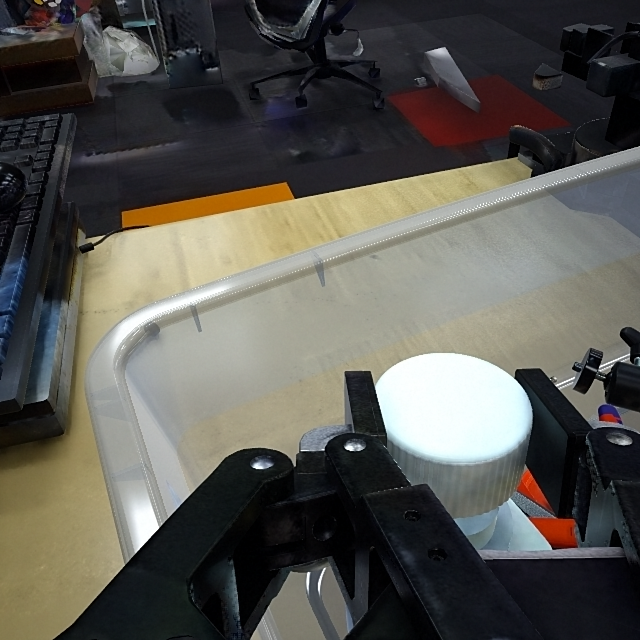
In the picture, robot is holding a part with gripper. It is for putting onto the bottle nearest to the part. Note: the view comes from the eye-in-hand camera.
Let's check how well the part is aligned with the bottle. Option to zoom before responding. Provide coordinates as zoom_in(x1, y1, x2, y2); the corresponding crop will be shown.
zoom_in(340, 320, 600, 580)
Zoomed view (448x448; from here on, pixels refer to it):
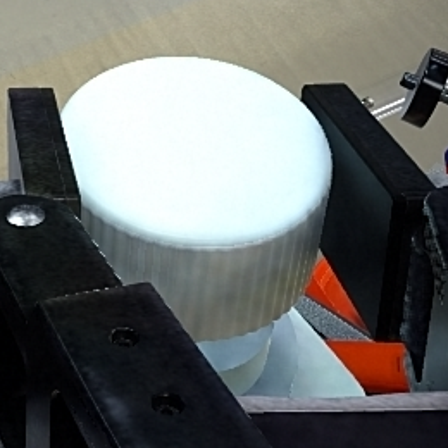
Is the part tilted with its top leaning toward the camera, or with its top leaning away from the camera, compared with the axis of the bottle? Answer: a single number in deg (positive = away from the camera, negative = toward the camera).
4
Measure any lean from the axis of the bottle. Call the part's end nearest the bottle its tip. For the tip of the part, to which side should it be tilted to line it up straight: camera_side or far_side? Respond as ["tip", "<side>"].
["tip", "far_side"]
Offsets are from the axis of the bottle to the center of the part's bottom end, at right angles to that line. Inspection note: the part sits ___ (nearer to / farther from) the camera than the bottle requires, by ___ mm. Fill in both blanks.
Nearer to, 4.2 mm
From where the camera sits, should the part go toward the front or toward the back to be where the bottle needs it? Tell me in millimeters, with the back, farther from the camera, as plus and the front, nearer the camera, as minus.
+4.2 mm
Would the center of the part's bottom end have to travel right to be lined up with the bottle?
Yes
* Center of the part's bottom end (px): [180, 233]
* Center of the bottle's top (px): [192, 299]
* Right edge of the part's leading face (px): [316, 256]
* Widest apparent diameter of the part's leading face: 267 px
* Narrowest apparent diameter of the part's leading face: 196 px
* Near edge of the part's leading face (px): [165, 340]
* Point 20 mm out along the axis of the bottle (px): [202, 227]
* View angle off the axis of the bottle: 35°
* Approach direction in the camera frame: [0.06, 0.76, 0.65]
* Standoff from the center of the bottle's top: 22.8 mm
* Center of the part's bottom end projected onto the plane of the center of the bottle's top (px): [170, 316]
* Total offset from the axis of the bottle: 5.3 mm
